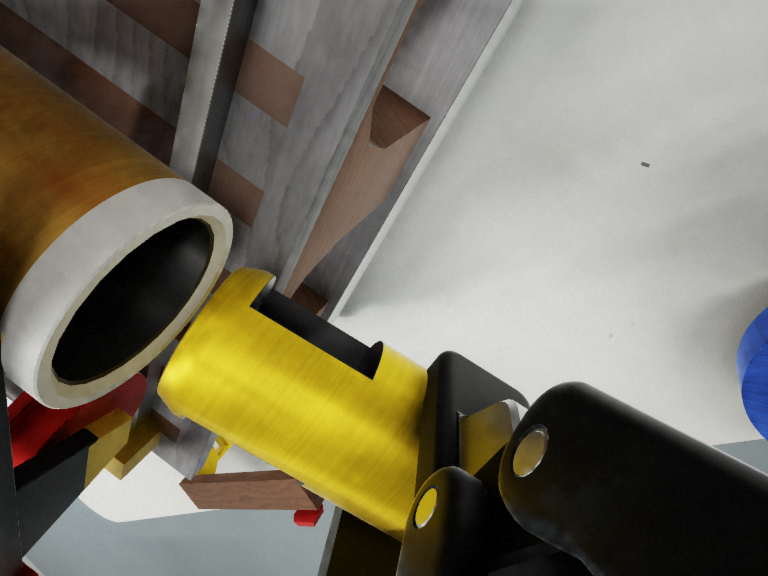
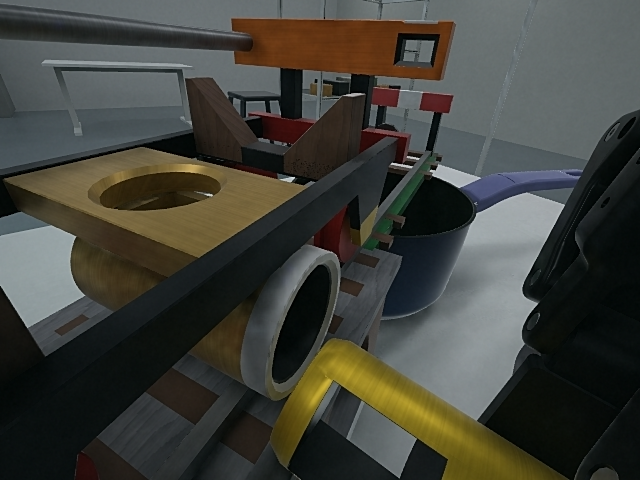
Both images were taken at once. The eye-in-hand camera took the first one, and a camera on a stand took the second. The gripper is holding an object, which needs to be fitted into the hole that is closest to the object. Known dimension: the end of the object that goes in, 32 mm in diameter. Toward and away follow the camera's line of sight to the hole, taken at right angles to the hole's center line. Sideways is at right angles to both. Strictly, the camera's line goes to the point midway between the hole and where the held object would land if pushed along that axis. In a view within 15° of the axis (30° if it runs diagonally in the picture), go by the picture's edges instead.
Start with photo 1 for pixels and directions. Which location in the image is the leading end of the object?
[202, 328]

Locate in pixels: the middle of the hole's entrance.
[147, 306]

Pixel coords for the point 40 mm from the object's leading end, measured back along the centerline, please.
[375, 430]

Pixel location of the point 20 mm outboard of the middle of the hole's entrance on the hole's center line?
[245, 377]

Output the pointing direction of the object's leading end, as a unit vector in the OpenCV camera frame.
[-0.84, -0.53, -0.12]

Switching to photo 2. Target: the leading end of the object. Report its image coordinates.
[304, 387]

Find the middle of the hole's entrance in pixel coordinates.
[309, 322]

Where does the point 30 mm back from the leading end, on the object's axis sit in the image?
[413, 466]

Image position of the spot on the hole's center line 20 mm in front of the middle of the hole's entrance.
[379, 353]

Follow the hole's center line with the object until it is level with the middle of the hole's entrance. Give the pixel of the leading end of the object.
[287, 378]

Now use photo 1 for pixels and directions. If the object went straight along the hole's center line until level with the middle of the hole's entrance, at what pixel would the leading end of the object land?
[181, 313]

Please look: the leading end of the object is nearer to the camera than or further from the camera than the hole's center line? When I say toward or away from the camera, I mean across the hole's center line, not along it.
further

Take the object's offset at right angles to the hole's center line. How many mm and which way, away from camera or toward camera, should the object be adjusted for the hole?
15.0 mm toward the camera.

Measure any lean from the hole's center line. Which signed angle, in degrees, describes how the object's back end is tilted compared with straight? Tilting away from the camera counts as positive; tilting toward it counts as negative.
+8°

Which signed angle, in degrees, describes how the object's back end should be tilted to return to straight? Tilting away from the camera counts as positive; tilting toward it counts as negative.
-8°

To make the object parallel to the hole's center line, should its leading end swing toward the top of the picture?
yes
